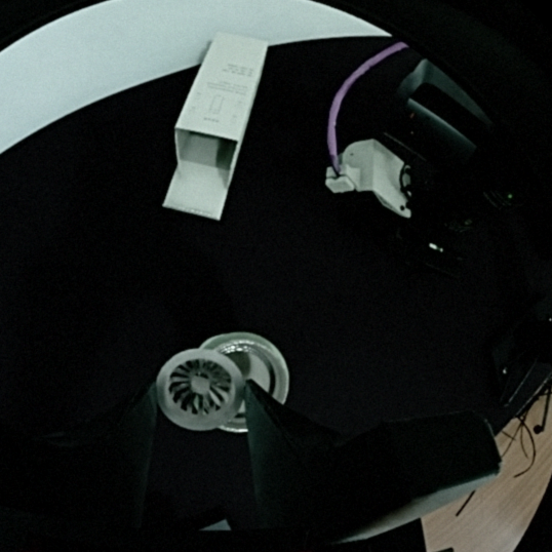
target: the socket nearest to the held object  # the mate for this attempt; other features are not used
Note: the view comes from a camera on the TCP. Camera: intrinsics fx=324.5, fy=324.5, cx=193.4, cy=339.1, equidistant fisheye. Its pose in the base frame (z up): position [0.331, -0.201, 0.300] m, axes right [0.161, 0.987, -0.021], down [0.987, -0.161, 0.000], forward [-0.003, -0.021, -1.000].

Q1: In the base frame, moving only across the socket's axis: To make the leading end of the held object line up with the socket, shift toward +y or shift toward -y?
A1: +y

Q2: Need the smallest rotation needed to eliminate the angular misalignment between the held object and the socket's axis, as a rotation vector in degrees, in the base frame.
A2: [-4, -15, 0]

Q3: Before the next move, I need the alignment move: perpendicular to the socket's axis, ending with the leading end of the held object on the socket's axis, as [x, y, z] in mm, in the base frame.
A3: [9.2, 21.9, 0.0]

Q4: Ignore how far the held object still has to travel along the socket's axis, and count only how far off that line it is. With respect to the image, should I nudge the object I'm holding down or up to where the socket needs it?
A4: down

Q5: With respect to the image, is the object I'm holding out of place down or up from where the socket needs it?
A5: up

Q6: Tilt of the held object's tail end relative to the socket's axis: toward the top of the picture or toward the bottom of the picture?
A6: down

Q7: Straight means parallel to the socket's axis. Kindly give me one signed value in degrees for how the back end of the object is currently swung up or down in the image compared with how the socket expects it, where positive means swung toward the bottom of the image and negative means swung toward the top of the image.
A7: +15.6°

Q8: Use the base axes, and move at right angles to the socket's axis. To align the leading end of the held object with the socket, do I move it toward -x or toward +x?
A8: +x

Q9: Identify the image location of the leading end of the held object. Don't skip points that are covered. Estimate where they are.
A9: (201, 378)

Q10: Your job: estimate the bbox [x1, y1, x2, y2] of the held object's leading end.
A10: [171, 350, 230, 404]

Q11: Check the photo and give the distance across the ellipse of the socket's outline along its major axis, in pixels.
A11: 87 px

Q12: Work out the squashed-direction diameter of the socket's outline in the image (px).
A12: 84 px

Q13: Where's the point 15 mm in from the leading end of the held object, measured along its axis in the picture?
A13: (200, 390)

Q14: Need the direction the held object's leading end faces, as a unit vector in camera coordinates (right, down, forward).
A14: [0.05, -0.27, 0.96]

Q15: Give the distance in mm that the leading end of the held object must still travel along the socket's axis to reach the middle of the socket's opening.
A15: Hard to tell when looking along the axis: probably 5 to 23 mm. A look from the side would help.

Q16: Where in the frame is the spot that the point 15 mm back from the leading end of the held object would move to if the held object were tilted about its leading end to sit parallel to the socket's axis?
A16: (201, 382)

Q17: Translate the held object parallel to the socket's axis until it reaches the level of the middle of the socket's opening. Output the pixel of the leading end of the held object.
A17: (201, 377)
